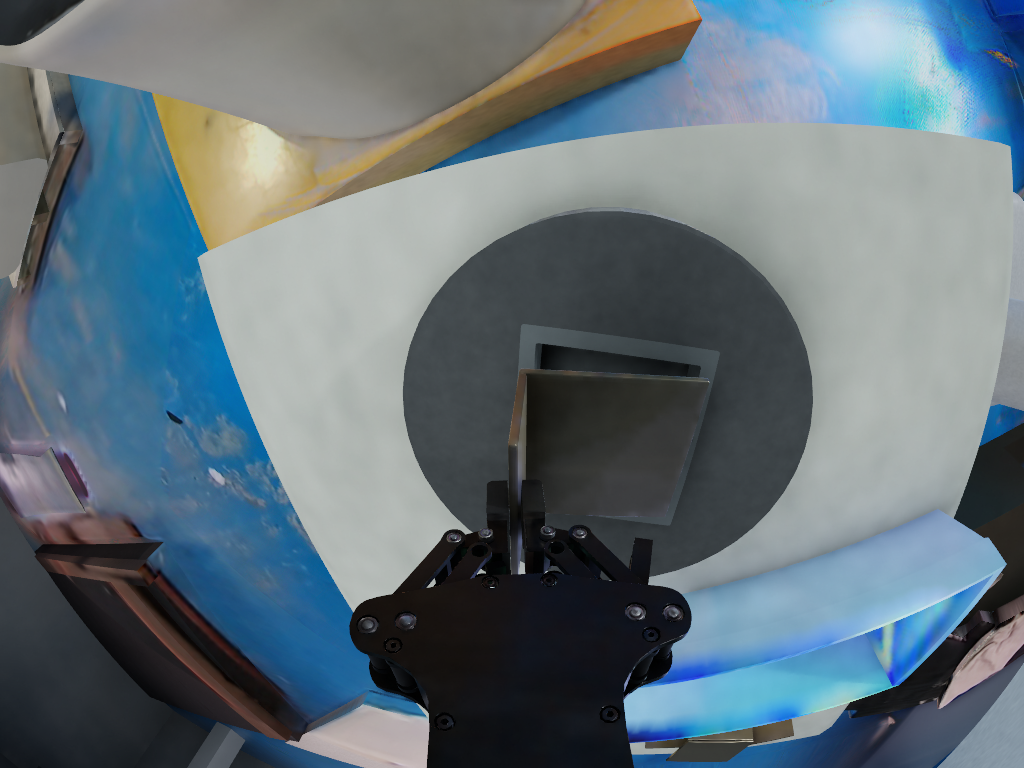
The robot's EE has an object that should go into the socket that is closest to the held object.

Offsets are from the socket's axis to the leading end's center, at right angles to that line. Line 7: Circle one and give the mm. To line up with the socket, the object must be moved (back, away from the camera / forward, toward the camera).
Back, away from the camera, 9.2 mm
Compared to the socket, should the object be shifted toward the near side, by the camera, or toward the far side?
Toward the far side, 9.2 mm.
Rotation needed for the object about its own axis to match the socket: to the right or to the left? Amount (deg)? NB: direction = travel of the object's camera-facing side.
right, 2 degrees
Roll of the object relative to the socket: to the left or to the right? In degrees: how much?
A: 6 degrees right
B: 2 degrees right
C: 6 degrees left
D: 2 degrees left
D
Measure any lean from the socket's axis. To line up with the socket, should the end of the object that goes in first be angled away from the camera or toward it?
away
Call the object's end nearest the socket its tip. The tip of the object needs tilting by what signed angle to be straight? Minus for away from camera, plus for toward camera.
-12°
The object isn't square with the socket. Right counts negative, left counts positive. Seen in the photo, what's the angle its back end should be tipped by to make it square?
6°
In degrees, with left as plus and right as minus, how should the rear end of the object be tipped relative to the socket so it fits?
+6°
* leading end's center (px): (604, 452)
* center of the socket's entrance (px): (605, 436)
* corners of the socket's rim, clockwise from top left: (535, 342), (701, 366), (661, 513), (523, 492)
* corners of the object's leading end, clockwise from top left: (519, 367), (708, 377), (664, 513), (519, 507)
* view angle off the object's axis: 45 degrees
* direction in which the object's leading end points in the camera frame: [0.10, -0.59, 0.80]
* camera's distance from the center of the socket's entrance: 21.7 cm
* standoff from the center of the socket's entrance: 0.0277 m
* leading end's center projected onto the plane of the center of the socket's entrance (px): (606, 419)
